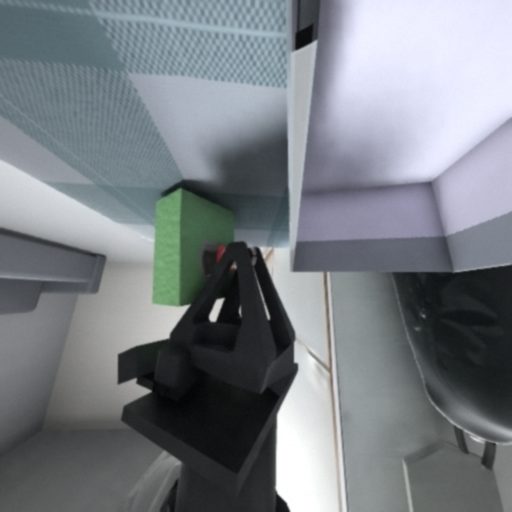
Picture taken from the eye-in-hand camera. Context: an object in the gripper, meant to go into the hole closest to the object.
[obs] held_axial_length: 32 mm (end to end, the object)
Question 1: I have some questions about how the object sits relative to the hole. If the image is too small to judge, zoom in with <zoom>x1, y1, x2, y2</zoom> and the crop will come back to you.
<zoom>170, 220, 270, 320</zoom>
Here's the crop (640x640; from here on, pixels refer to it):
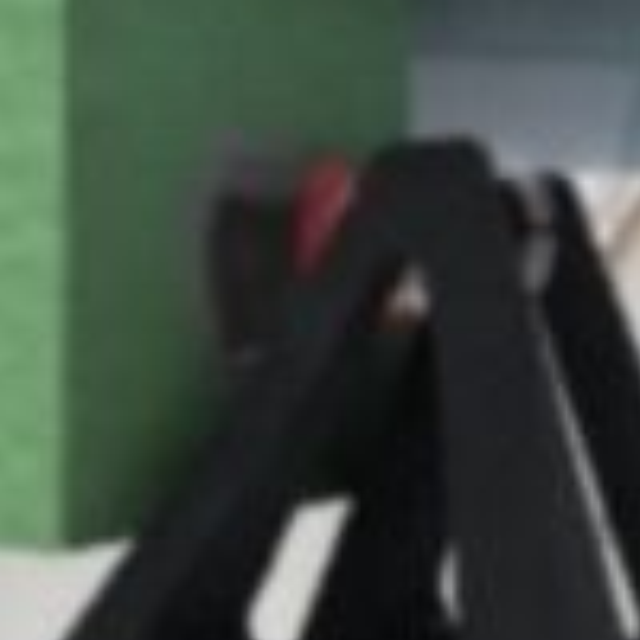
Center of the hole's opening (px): [284, 258]
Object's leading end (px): [350, 251]
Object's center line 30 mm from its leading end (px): [533, 227]
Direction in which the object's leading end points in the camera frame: [-0.83, 0.10, 0.54]
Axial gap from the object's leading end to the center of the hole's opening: 0.62 cm
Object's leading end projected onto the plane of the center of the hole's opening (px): [317, 255]
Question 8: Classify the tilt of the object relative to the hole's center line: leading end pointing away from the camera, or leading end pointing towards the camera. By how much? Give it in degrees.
0°
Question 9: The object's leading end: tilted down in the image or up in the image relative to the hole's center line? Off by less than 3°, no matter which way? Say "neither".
neither
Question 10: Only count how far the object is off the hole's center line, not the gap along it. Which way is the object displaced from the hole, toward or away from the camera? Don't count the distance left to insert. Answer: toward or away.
away
